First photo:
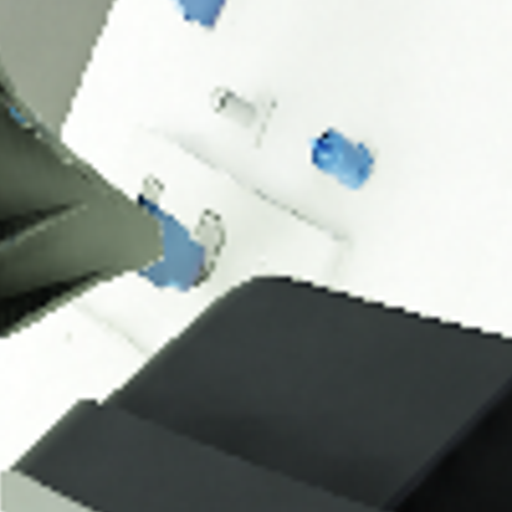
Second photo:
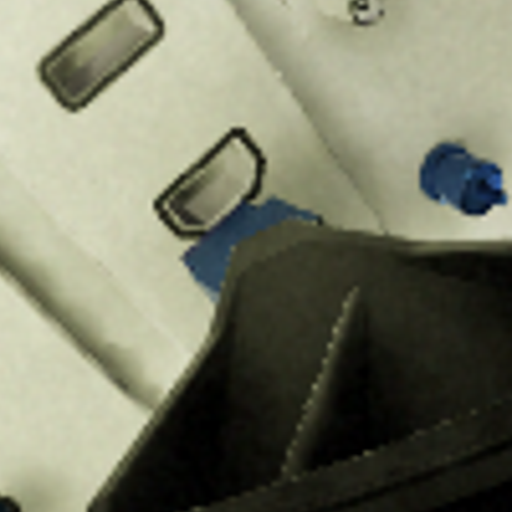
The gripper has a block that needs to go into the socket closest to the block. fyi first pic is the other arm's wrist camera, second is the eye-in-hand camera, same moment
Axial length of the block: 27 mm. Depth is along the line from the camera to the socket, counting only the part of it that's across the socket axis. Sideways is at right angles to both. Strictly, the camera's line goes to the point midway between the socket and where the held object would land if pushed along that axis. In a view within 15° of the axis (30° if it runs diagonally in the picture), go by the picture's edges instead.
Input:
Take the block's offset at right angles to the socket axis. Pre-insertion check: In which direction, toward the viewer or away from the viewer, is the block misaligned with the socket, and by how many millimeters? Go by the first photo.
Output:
Toward the viewer, 4.9 mm

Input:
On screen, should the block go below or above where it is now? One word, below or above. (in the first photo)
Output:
above
